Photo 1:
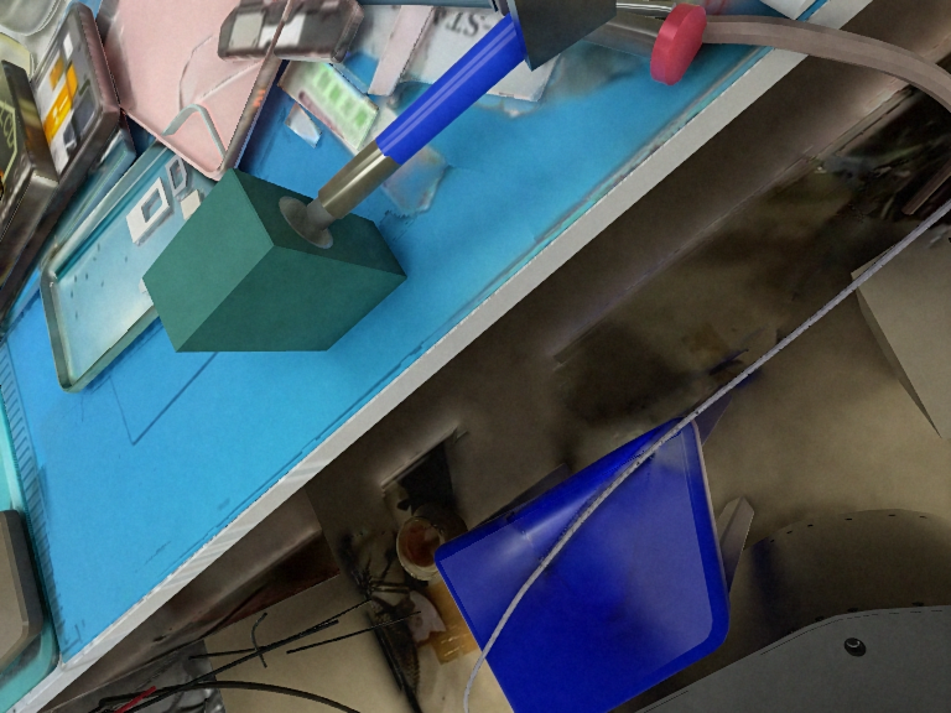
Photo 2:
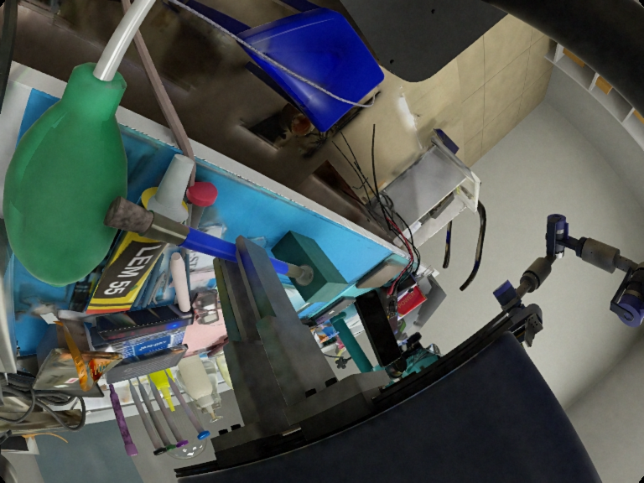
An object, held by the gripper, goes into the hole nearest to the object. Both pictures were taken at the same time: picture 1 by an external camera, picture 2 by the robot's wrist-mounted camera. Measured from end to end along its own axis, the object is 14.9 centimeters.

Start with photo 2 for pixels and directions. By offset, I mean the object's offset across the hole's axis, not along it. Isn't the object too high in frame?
Yes
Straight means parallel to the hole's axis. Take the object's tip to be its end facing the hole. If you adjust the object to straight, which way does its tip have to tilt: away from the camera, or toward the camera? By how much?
Toward the camera, 5.0 degrees
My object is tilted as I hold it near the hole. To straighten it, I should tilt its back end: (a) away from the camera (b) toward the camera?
a
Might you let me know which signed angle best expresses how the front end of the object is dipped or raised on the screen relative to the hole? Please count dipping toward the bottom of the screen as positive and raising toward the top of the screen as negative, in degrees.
+3.6°
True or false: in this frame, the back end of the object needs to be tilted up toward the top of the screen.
False
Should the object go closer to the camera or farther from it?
Closer
